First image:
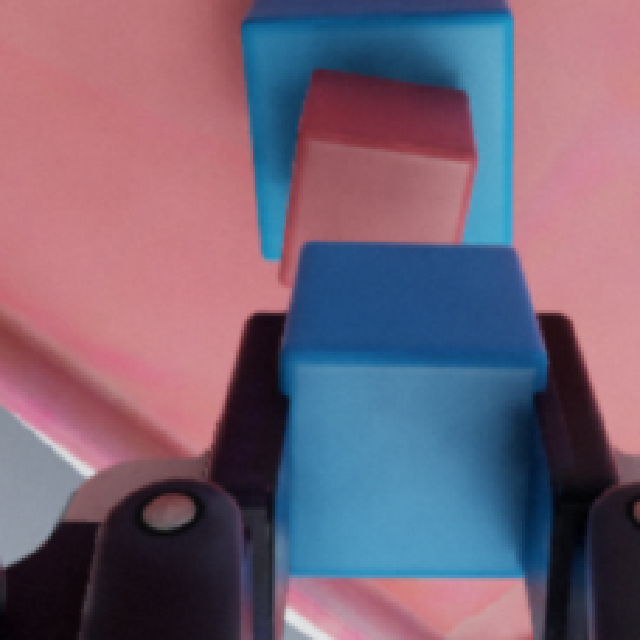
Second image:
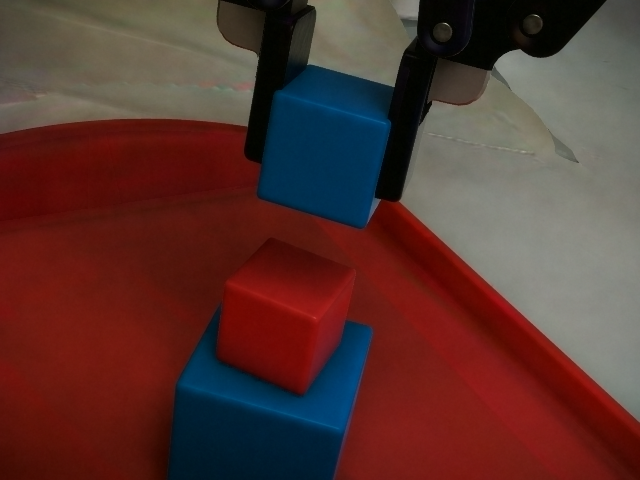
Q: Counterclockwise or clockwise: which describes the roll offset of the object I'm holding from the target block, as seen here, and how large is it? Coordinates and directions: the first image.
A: Counterclockwise, 7°.
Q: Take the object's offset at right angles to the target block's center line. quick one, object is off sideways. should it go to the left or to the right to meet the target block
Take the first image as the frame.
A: to the left
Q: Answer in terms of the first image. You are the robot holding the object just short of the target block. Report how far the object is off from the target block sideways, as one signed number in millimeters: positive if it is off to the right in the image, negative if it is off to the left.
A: +4.8 mm
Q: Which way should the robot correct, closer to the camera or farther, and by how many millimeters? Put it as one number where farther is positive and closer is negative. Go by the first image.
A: -1.5 mm
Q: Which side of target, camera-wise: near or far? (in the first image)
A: Far.
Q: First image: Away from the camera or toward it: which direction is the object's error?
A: Away from the camera.
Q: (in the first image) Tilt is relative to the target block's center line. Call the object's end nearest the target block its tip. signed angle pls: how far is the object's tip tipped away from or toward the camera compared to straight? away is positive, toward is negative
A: +5°
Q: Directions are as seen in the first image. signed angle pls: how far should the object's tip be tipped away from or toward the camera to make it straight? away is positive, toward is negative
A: -5°
